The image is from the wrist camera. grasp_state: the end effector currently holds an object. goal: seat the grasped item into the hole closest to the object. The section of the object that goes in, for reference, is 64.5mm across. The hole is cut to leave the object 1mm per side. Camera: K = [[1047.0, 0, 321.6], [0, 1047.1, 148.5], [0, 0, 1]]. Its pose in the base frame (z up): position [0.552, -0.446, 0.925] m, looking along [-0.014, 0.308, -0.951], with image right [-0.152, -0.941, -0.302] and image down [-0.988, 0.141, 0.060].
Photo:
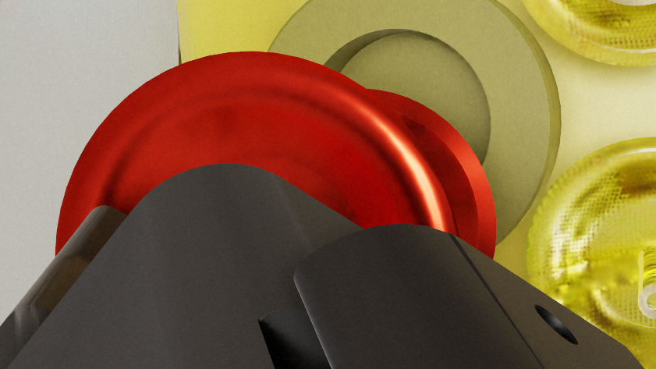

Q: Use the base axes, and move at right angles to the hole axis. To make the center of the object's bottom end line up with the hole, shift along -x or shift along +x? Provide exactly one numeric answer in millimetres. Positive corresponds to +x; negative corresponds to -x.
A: 21.9
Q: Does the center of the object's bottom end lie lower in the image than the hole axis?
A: yes
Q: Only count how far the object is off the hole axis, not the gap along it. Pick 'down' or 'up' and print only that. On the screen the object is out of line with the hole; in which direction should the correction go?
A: up
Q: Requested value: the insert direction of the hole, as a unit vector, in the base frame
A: [0.00, 0.00, -1.00]
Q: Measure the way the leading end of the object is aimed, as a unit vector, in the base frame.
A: [-0.03, 0.01, -1.00]
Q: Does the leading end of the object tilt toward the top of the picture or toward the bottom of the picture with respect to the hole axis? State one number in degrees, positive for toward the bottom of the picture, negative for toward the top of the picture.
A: 1.7
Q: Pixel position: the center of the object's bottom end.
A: (360, 225)
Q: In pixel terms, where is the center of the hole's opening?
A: (394, 125)
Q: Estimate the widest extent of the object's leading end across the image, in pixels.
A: 272 px
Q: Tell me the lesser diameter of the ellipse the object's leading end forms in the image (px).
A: 259 px
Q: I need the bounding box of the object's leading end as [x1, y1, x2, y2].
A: [234, 88, 497, 359]
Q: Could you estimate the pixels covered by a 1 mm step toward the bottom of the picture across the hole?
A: 2.9
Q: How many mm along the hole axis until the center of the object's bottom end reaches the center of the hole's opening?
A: Unclear when looking along the axis: roughly 84 to 121 mm. A side view would help.
